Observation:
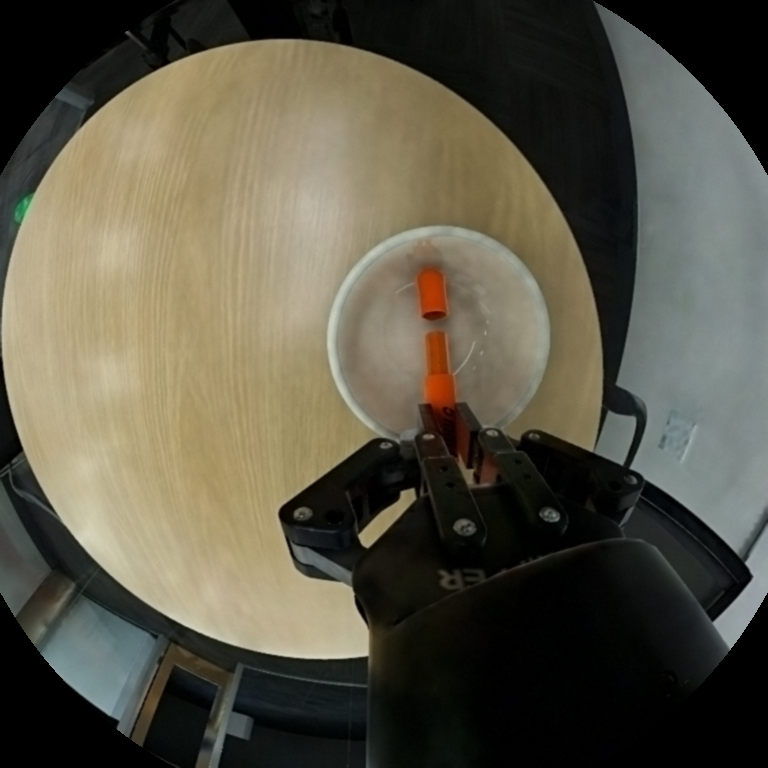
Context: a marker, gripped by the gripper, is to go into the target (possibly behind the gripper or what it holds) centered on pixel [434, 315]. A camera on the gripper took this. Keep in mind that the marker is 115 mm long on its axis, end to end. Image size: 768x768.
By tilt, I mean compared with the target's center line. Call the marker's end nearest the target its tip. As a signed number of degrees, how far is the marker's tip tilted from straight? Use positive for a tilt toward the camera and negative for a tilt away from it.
-5°

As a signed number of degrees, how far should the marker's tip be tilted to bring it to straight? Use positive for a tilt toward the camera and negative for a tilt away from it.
+5°
